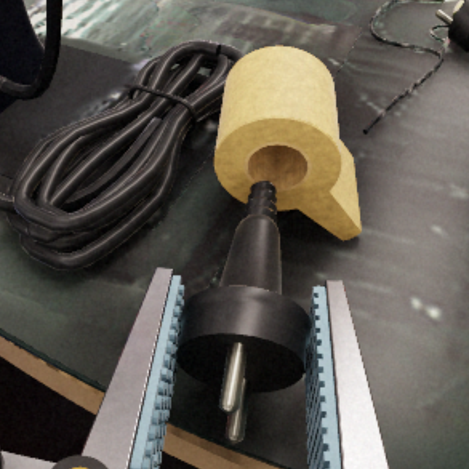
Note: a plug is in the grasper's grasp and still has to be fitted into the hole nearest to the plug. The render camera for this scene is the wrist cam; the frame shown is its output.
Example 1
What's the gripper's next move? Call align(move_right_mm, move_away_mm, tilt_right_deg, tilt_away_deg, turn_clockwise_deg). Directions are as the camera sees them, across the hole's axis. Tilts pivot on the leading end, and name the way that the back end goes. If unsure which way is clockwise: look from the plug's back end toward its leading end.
align(4.1, -5.7, 3, -1, 0)
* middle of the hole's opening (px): (277, 167)
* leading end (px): (264, 184)
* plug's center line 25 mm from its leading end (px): (256, 244)
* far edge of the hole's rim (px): (276, 188)
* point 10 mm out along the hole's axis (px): (277, 189)
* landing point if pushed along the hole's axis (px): (264, 179)
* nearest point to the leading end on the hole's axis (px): (277, 171)
